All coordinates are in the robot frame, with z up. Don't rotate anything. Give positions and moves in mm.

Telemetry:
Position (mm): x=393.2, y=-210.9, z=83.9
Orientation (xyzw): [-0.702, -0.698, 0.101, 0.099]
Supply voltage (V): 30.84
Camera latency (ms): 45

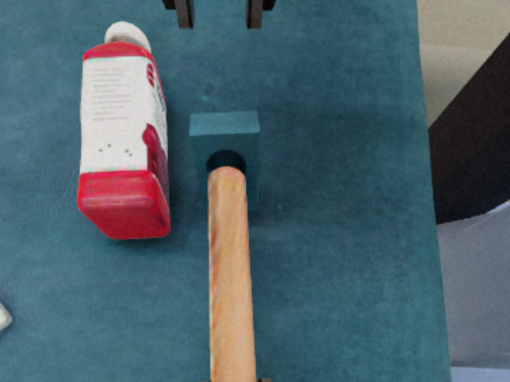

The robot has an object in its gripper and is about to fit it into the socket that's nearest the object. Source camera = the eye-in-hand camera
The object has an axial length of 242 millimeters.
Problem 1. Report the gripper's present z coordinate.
83.9 mm
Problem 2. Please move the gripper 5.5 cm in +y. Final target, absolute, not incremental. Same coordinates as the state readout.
x=393.2, y=-155.9, z=83.9
